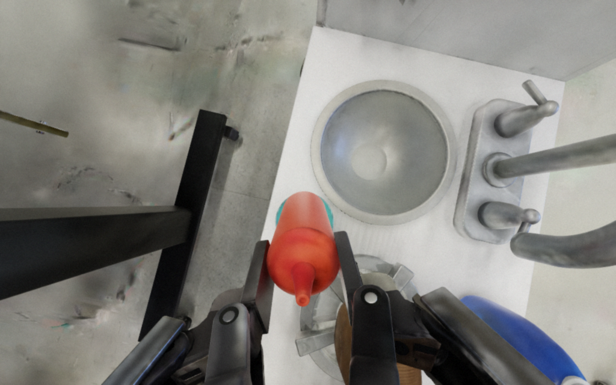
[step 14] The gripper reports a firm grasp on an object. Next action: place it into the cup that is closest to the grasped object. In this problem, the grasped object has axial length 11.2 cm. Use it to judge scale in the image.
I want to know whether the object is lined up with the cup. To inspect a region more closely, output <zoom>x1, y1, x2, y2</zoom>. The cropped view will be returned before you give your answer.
<zoom>200, 110, 440, 350</zoom>
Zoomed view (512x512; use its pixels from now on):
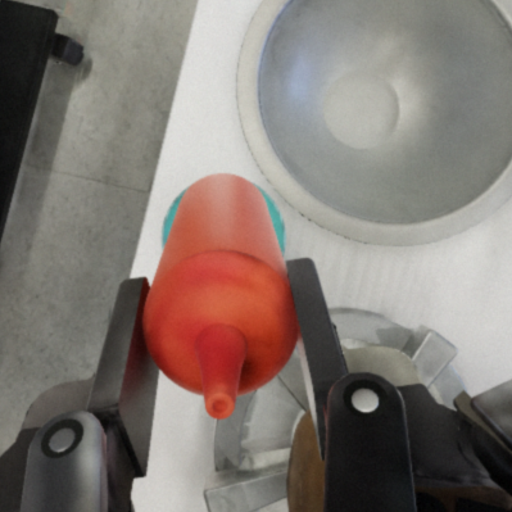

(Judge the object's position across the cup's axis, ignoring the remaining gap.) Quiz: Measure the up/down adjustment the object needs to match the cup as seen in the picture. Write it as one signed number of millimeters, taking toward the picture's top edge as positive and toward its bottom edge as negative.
-9 mm

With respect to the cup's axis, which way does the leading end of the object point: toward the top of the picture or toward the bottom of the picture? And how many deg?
up, 15.6°

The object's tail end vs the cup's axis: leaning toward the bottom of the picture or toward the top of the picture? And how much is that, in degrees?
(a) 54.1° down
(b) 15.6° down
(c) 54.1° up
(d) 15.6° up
b
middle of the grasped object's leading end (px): (222, 216)
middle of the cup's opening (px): (223, 238)
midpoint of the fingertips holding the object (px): (223, 296)
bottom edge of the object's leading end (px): (222, 259)
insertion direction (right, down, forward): [-0.01, 0.06, 1.00]
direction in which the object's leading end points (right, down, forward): [-0.01, -0.21, 0.98]
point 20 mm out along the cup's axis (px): (223, 241)

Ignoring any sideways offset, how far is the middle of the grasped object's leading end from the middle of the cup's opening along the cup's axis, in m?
Unclear from nearly end-on: about 0.000 to 0.018 m. A side view would help.
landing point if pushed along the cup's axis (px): (223, 216)
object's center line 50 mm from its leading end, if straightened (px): (222, 219)
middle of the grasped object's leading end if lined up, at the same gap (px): (223, 239)
